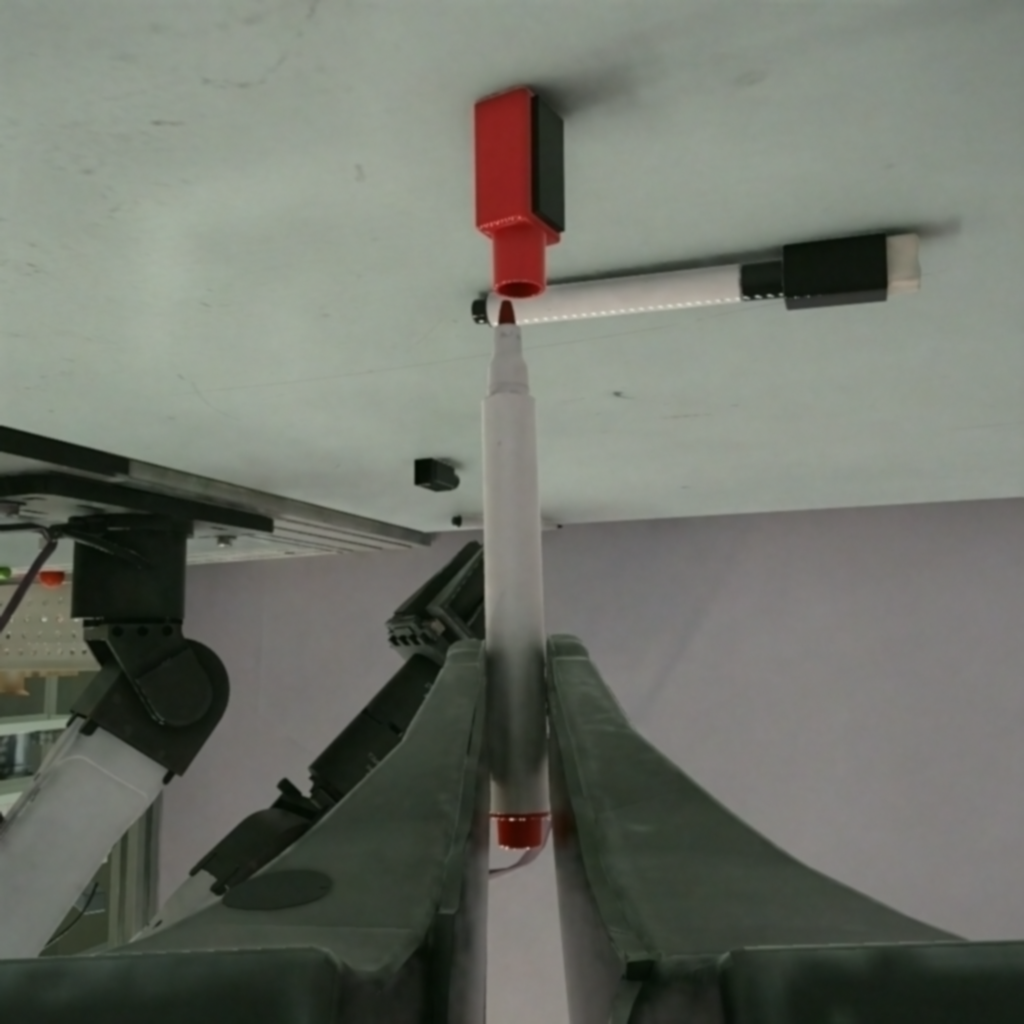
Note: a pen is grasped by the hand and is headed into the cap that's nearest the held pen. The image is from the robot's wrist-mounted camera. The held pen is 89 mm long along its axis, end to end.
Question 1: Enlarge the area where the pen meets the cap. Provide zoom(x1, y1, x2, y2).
zoom(380, 230, 650, 500)
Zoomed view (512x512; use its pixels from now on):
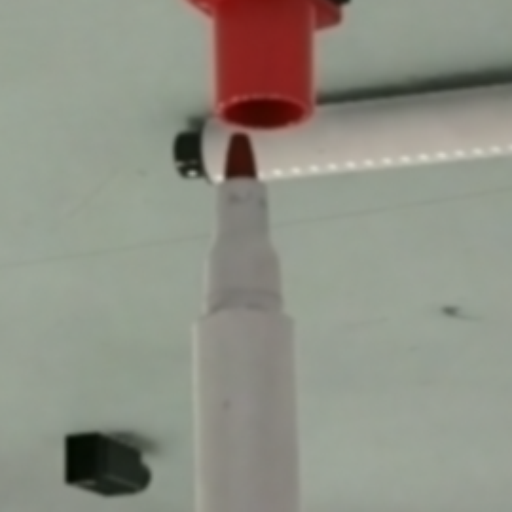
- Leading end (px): (239, 134)
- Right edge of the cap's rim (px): (305, 112)
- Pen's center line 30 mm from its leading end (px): (248, 453)
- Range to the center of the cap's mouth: 17.1 cm
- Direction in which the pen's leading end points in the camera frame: [-0.03, -0.97, 0.22]
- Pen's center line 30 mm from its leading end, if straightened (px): (243, 460)
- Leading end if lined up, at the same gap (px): (264, 141)

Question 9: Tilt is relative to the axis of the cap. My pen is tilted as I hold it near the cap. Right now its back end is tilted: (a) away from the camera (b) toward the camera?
b

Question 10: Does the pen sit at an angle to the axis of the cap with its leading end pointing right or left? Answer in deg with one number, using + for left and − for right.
1

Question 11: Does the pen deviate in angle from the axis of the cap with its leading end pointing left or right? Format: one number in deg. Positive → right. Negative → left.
-1

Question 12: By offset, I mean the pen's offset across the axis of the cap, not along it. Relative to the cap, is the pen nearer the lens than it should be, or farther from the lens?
Nearer

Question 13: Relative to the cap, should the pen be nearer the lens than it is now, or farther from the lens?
Farther

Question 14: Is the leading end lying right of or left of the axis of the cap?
Left

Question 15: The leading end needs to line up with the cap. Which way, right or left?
Right
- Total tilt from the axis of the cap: 5°
